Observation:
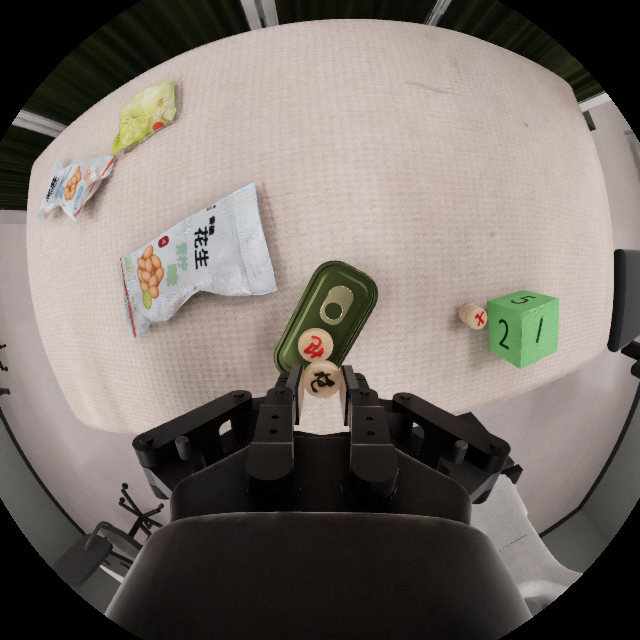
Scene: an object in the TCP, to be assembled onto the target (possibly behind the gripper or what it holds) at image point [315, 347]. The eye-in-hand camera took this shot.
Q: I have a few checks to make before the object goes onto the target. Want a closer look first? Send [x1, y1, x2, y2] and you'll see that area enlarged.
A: [280, 290, 400, 410]
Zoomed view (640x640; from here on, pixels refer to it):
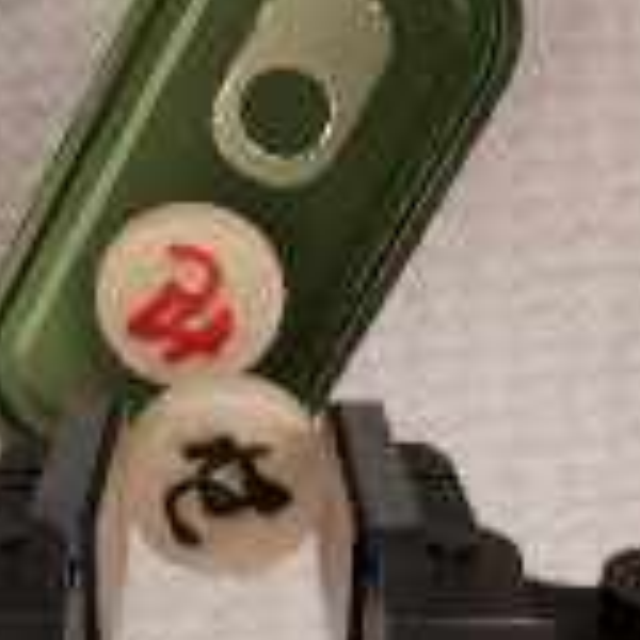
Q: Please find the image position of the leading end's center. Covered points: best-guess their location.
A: (224, 458)
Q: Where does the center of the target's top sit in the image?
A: (188, 307)
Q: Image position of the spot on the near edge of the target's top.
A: (191, 220)
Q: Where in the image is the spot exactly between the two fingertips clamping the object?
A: (225, 499)
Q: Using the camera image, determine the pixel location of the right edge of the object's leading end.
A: (320, 462)
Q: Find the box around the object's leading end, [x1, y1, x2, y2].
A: [128, 368, 321, 544]
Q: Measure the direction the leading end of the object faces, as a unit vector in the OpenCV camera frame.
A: [0.01, -0.19, 0.98]
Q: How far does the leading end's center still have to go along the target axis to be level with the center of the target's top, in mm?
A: 14.6 mm
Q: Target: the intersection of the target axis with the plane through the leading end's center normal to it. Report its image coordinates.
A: (185, 348)
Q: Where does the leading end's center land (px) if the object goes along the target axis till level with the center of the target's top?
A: (224, 411)
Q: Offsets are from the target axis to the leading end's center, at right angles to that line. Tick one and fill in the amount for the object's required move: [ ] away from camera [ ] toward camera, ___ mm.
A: Toward camera, 14.3 mm
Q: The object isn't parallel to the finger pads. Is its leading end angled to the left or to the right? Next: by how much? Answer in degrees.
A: 0°
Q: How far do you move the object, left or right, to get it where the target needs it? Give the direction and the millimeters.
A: 5.3 mm left
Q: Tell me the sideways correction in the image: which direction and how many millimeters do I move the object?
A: Left, 5.3 mm
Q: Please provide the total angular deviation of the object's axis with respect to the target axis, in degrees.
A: 2
